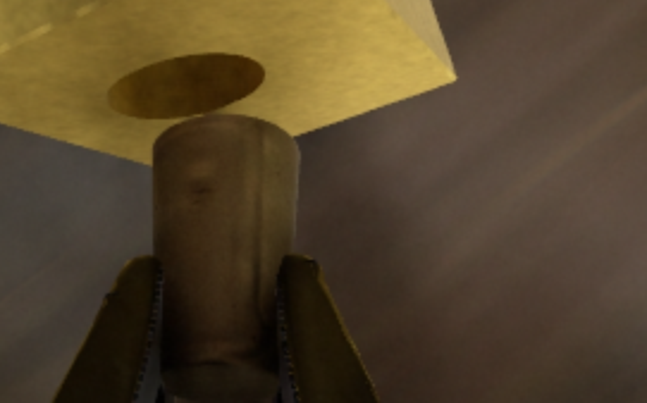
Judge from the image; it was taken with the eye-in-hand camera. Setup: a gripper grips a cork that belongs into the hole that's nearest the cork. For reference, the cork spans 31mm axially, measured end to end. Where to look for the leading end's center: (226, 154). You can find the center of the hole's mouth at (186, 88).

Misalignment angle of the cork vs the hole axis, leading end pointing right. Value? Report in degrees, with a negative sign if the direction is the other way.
11
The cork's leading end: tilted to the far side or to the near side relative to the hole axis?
Far side
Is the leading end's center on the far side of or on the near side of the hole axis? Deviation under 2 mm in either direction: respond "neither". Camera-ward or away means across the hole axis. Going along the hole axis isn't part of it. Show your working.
Leading end at (226, 154), hole at (186, 88)
Gap along the axis ≈ 10.8 mm
Pushed straight in, it lands at (212, 84)
Its miss has a component of 0.7 px to the far side
Scale that way ≈ 2.52 px/mm
Offset = 0.7 / 2.52 = 0.3 mm
So: neither
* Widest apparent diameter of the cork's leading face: 147 px
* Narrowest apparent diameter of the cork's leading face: 78 px
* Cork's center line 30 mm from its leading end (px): (220, 377)
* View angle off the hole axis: 68 degrees
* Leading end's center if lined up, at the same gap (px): (198, 158)
